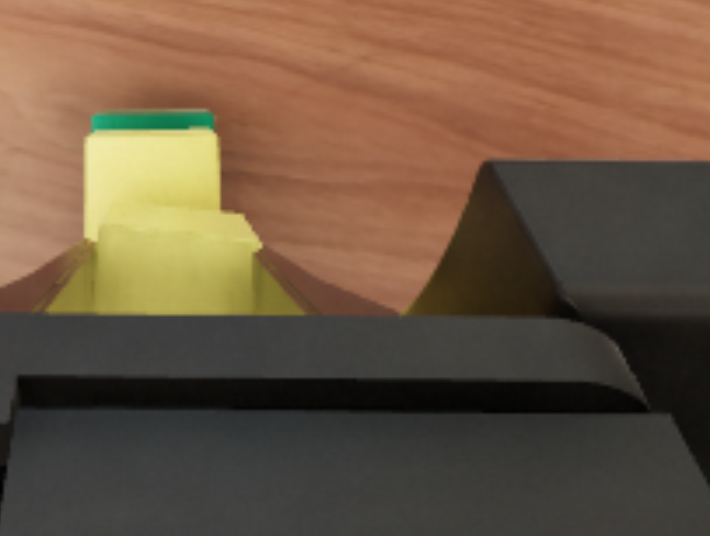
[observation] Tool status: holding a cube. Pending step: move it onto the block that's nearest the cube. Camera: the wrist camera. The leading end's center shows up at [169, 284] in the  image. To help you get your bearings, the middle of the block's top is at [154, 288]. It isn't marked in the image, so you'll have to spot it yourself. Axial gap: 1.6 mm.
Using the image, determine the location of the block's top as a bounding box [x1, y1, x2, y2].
[83, 132, 230, 458]
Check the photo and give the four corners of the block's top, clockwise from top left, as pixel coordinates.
[84, 135], [219, 132], [230, 456], [83, 458]
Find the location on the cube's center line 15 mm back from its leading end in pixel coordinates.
[169, 306]
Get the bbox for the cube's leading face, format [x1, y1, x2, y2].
[90, 198, 244, 375]
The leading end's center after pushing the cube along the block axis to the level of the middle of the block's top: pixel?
[169, 282]
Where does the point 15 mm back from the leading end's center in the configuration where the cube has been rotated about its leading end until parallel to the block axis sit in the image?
[169, 305]
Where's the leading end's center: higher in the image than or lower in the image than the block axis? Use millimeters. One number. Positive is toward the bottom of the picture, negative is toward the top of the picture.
-1
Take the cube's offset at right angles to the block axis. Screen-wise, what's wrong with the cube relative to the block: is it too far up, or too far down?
It's too far up on the screen.
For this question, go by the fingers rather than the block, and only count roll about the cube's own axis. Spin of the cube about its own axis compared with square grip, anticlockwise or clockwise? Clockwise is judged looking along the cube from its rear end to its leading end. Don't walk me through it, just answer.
clockwise
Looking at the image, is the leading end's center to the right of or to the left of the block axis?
right
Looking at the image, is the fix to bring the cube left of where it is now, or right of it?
The fix is to bring it left.
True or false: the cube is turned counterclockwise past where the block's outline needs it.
False
